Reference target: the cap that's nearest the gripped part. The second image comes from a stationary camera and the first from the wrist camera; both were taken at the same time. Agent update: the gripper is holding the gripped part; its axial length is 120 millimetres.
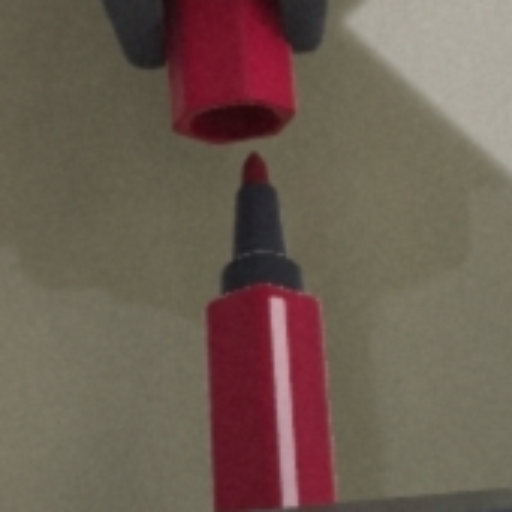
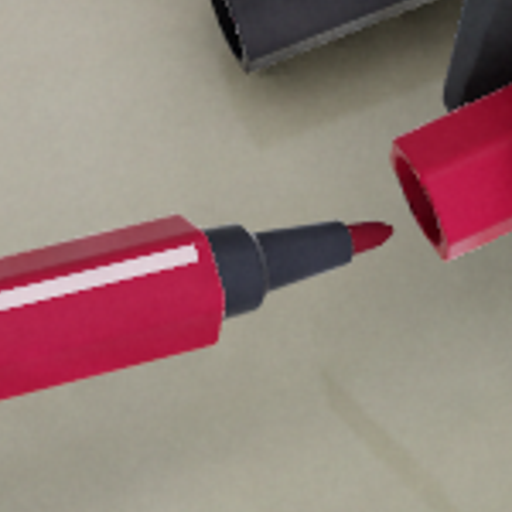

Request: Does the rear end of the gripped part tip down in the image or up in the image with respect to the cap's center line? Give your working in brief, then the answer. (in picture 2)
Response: Leading end at (394, 228)
20 mm back along its center line: (171, 285)
If it were straight, that would be at (174, 331)
The difference has a component of 42.5 px up in the image
At about 12.38 px/mm, that's 42.5 / 12.38 = 3.4 mm
Its rear end leans asin(3.4 / 20) = 10° that way, so its leading end points down in the image
Answer: up

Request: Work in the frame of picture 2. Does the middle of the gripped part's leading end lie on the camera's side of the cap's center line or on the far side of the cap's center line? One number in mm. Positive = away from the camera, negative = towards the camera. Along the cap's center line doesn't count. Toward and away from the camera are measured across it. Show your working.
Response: Picture 2: leading end at (394, 228), cap at (418, 201)
Picture 1: leading end at (253, 152), cap at (234, 122)
Let g be the gap along the axis, d the offset away from picture 2's camera, and s the offset downward in picture 2
s ≈ 1.2 mm
In picture 2 it looks 2.8 mm out along the axis: 0.98 g + 0.19 d = 2.8
In picture 1 it looks 1.5 mm across the axis (right is positive): -0.56 d + 0.83 s = 1.5
Solving: g = 3.0 mm, d = -0.9 mm
Answer: -0.9

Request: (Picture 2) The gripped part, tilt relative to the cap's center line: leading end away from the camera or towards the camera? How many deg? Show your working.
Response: If it were straight, the gripped part would be seen about 79° from end-on
It's seen about 67° from end-on
Its rear end leans 79 - 67 = 12° towards the camera, so its leading end points away from the camera
Answer: 12 degrees away

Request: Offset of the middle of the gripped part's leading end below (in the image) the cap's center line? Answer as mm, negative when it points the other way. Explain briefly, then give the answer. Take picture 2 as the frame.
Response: Leading end at (394, 228), cap at (418, 201)
Gap along the axis ≈ 3.0 mm
Pushed straight in, it lands at (426, 213)
Its miss has a component of 15.0 px down in the image
Scale that way ≈ 12.12 px/mm
Offset = 15.0 / 12.12 = 1.2 mm
Answer: 1.2
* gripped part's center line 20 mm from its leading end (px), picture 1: (265, 341)
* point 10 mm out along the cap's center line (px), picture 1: (243, 226)
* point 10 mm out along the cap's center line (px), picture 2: (309, 251)
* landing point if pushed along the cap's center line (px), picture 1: (251, 121)
